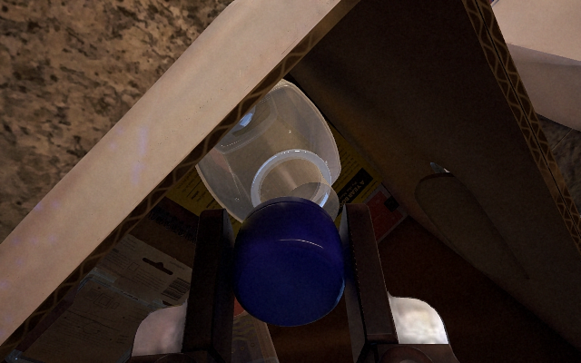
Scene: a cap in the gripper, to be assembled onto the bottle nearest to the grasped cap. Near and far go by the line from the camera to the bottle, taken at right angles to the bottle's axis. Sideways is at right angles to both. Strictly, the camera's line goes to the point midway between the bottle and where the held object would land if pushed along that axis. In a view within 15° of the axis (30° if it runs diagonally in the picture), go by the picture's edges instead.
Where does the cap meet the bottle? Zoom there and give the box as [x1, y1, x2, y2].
[140, 110, 380, 350]
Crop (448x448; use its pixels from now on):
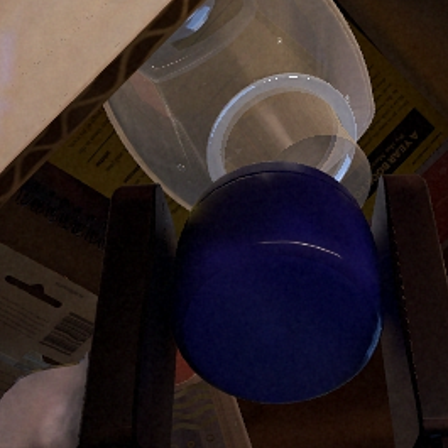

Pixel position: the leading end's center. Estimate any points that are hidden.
x=276, y=238

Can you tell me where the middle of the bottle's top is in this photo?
x=315, y=191

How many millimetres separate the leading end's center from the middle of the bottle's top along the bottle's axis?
12 mm

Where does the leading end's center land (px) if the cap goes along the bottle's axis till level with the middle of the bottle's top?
x=256, y=202

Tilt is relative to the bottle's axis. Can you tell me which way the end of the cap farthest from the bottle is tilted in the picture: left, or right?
Left

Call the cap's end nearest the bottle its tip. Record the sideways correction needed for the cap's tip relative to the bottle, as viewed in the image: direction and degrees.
Left, 15°

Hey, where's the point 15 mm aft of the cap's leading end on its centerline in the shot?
x=277, y=298

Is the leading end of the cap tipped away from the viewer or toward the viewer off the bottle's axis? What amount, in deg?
9 degrees away
